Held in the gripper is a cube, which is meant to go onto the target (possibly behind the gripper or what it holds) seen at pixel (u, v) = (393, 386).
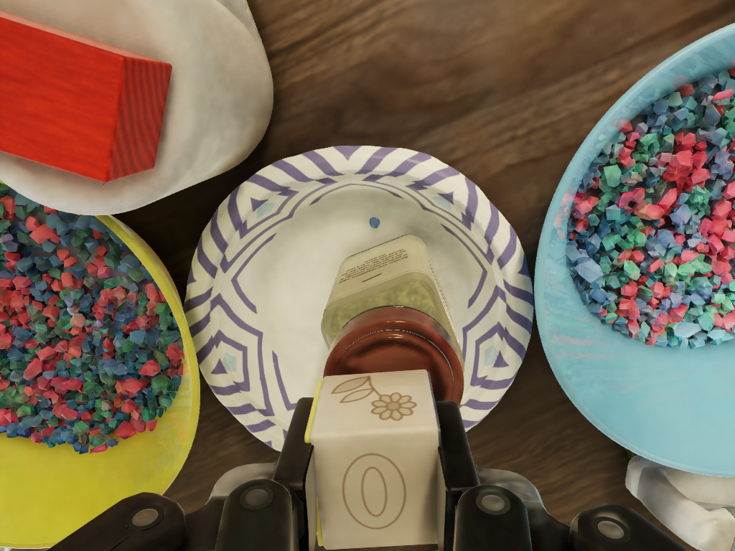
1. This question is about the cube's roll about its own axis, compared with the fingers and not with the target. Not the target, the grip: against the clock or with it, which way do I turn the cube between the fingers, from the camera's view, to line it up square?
with
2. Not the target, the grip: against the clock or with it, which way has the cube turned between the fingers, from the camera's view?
against
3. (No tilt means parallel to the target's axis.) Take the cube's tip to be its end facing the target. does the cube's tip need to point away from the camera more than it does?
no
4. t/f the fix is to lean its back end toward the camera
false
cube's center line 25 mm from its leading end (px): [377, 478]
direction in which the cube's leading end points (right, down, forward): [0.02, -0.26, 0.97]
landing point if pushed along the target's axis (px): [379, 385]
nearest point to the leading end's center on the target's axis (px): [393, 422]
